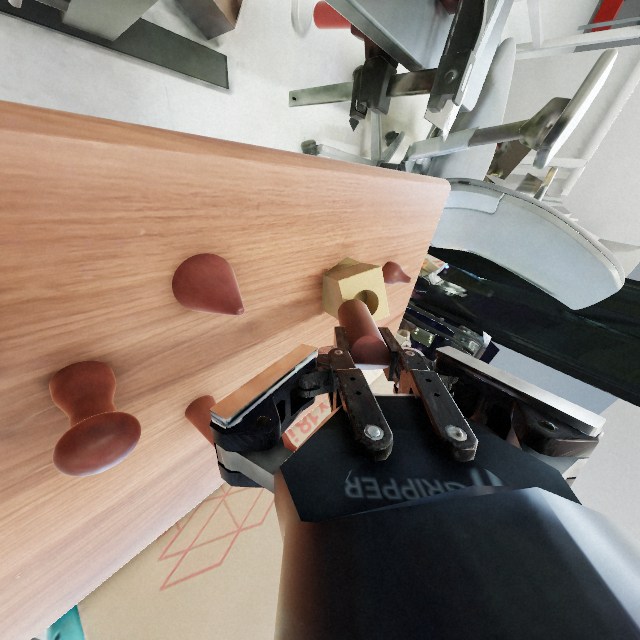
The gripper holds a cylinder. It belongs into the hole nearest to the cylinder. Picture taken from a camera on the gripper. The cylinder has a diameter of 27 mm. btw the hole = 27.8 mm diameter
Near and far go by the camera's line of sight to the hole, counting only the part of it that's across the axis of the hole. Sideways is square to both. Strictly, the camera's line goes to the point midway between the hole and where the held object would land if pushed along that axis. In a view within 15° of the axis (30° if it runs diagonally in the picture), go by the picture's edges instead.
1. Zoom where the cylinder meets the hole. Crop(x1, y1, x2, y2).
crop(280, 250, 450, 420)
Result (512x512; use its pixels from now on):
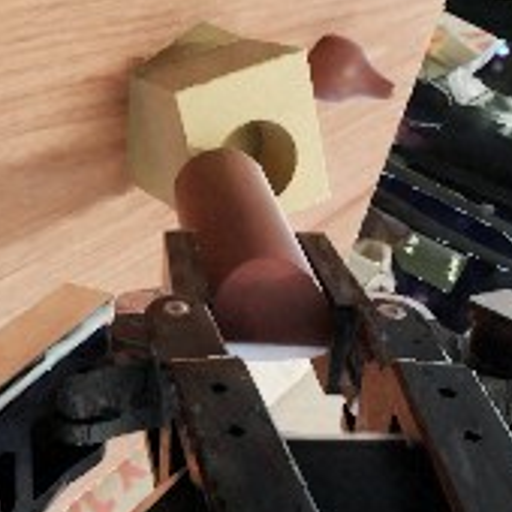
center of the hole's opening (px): [256, 164]
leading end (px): [219, 190]
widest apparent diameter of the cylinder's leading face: 93 px
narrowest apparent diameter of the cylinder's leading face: 83 px
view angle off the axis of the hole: 30 degrees
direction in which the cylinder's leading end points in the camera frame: [0.00, -0.43, 0.90]
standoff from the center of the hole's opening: 7.0 mm
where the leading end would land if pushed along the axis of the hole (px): [209, 184]
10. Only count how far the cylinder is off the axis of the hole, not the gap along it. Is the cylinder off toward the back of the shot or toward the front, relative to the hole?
Toward the front
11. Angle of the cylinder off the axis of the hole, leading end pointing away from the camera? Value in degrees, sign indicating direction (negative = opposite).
+9
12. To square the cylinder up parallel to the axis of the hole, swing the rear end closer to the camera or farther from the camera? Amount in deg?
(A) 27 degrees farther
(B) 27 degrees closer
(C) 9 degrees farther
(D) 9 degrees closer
C
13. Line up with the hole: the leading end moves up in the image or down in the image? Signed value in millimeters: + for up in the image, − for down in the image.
+12.5
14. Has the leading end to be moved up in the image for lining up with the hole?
yes
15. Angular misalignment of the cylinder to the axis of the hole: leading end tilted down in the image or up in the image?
up
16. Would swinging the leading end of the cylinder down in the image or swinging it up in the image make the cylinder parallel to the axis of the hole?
down
